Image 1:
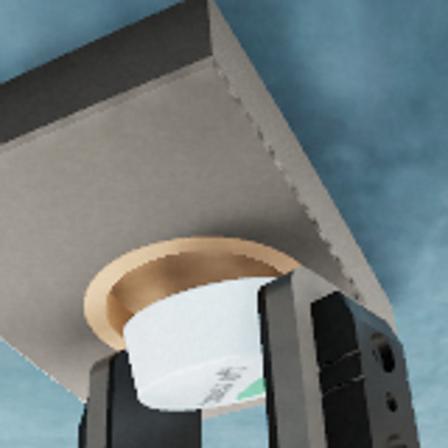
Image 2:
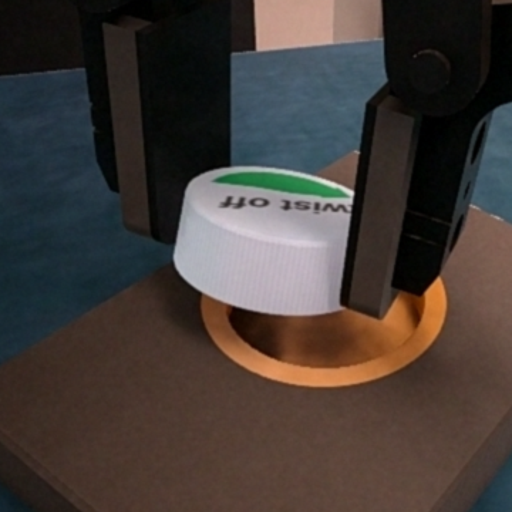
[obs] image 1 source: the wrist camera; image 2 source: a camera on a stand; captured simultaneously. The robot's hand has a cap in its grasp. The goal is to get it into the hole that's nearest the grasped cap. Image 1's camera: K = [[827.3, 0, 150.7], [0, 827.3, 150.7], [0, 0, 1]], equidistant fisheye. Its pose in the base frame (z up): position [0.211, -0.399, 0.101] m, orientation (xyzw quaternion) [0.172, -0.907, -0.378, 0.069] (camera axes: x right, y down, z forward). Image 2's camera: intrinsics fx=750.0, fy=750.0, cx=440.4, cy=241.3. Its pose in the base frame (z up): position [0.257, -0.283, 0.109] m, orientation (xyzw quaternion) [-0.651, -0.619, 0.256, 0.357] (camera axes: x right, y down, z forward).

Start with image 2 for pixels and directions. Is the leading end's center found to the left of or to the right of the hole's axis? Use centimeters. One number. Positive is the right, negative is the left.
-0.9
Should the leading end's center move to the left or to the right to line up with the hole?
right
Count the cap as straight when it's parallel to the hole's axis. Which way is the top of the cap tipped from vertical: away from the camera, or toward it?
away
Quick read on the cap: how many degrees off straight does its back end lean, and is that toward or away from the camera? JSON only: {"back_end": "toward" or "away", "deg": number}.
{"back_end": "away", "deg": 14}
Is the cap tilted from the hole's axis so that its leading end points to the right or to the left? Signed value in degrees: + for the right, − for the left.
-10
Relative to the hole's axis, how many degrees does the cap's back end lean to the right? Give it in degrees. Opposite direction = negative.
10
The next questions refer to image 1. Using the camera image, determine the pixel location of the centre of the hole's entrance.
[201, 310]
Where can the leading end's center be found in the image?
[218, 316]
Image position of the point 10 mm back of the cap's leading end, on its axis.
[230, 371]
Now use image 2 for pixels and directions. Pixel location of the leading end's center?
[275, 266]
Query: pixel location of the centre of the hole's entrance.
[326, 293]
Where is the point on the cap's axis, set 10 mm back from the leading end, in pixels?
[284, 213]
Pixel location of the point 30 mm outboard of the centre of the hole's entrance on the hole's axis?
[329, 151]
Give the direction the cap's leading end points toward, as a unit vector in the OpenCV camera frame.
[-0.24, 0.90, 0.37]
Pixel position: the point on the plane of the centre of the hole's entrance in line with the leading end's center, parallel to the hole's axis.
[276, 296]
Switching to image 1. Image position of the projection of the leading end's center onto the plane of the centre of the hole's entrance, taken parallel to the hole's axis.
[217, 283]
